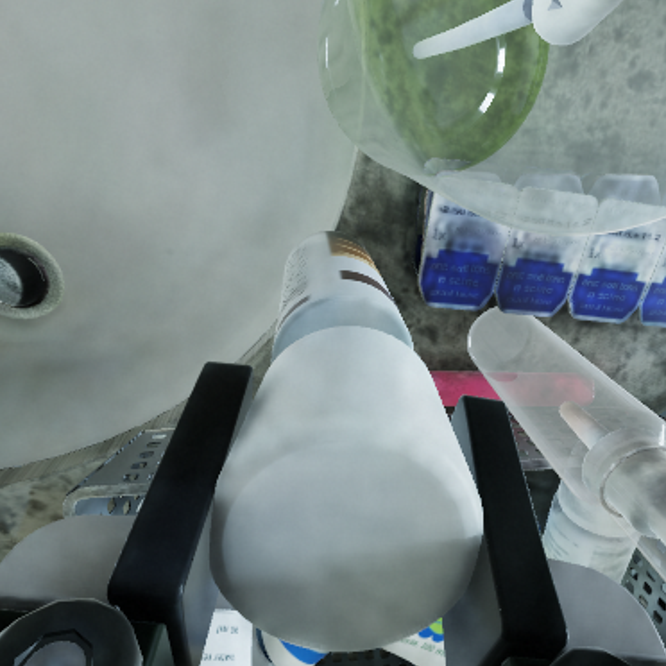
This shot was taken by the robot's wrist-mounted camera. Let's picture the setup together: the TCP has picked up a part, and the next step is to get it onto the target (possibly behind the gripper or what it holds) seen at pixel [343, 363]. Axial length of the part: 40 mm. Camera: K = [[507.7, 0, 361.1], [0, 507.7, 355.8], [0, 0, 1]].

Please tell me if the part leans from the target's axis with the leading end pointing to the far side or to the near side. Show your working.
If it were straight, the part would be seen about 31° from end-on
It's seen about 24° from end-on
Its rear end leans 31 - 24 = 7° to the near side, so its leading end points to the far side
Answer: far side

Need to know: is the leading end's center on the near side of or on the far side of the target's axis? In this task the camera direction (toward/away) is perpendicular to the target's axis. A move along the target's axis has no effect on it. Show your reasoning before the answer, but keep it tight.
Leading end at (347, 411), target at (343, 363)
Gap along the axis ≈ 26.4 mm
Pushed straight on, it lands at (339, 355)
Its miss has a component of 8.6 px to the near side
Scale that way ≈ 3.78 px/mm
Offset = 8.6 / 3.78 = 2.3 mm
Answer: near side

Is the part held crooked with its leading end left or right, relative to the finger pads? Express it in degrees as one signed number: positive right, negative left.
1

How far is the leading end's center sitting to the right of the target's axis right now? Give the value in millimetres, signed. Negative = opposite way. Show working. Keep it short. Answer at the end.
Leading end at (347, 411), target at (343, 363)
Gap along the axis ≈ 26.4 mm
Pushed straight on, it lands at (339, 355)
Its miss has a component of 2.5 px left
Scale that way ≈ 4.16 px/mm
Offset = 2.5 / 4.16 = 0.6 mm
Answer: -0.6
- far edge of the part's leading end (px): (358, 489)
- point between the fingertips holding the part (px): (348, 419)
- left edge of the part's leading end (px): (258, 422)
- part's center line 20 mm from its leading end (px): (346, 464)
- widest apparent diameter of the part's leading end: 180 px
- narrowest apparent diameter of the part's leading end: 162 px
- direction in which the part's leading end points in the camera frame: [-0.02, -0.31, 0.95]
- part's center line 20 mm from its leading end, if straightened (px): (356, 476)
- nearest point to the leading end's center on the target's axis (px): (351, 421)
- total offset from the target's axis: 2.4 mm
